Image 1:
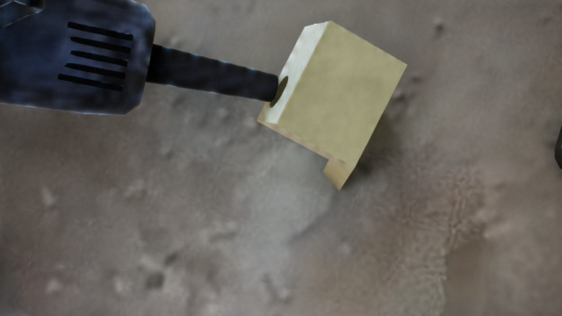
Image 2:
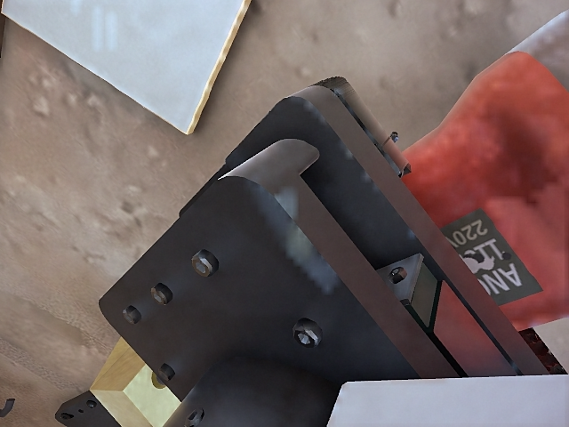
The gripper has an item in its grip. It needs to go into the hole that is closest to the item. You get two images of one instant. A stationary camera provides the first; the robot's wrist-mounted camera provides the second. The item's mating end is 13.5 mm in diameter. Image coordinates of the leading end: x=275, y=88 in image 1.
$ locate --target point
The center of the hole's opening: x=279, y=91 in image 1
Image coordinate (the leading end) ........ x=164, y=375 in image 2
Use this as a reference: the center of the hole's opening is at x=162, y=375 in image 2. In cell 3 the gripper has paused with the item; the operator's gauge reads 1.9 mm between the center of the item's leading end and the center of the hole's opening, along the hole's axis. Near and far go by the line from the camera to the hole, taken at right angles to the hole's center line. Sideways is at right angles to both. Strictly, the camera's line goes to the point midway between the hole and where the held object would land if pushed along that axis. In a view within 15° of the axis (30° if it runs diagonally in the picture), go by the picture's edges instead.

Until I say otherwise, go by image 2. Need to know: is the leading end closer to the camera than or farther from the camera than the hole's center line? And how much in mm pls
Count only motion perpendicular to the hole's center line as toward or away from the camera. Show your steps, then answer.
Image 2: leading end at x=164, y=375, hole at x=162, y=375
Image 1: leading end at x=275, y=88, hole at x=279, y=91
Let g be the gap along the axis, d the offset away from image 2's camera, and s the offset downward in image 2
s ≈ 0.0 mm
In image 2 it looks 1.5 mm out along the axis: 0.59 g + 0.81 d = 1.5
In image 1 it looks 1.9 mm out along the axis: 0.98 g + 0.15 d - 0.15 s = 1.9
Solving: g = 1.9 mm, d = 0.5 mm
=> farther, 0.5 mm
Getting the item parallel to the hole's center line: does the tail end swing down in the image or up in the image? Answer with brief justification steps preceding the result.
Leading end at x=164, y=375
50 mm back along its center line: x=206, y=354
If it were straight, that would be at x=220, y=375
The difference has a component of 21.3 px up in the image
At about 1.98 px/mm, that's 21.3 / 1.98 = 10.8 mm
Its tail end leans asin(10.8 / 50) = 12° that way, so its leading end points down in the image
=> down
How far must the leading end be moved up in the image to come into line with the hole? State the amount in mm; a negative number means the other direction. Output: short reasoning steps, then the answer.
Leading end at x=164, y=375, hole at x=162, y=375
Gap along the axis ≈ 1.9 mm
Pushed straight in, it lands at x=162, y=375
Its miss has a component of 0.0 px up in the image
Scale that way ≈ 1.76 px/mm
Offset = 0.0 / 1.76 = 0.0 mm
=> 0.0
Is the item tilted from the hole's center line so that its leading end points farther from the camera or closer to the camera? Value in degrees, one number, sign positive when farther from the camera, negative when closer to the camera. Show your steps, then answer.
Leading end at x=164, y=375
50 mm back along its center line: x=206, y=354
If it were straight, that would be at x=220, y=375
The difference has a component of 12.8 px closer to the camera
At about 1.33 px/mm, that's 12.8 / 1.33 = 9.6 mm
Its tail end leans asin(9.6 / 50) = 11° that way, so its leading end points farther from the camera
=> 11
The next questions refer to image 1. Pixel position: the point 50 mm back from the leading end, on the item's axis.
x=156, y=64
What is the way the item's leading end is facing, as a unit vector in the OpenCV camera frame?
[0.96, 0.18, 0.21]
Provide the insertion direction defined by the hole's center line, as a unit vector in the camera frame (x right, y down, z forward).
[0.86, 0.45, 0.25]
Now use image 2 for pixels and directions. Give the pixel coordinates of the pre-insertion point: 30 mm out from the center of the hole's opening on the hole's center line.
x=193, y=375
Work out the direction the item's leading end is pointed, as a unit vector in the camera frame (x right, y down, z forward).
[-0.67, 0.50, 0.55]
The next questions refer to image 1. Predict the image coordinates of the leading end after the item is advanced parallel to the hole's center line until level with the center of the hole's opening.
x=279, y=91
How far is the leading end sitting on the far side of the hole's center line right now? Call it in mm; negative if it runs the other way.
0.3
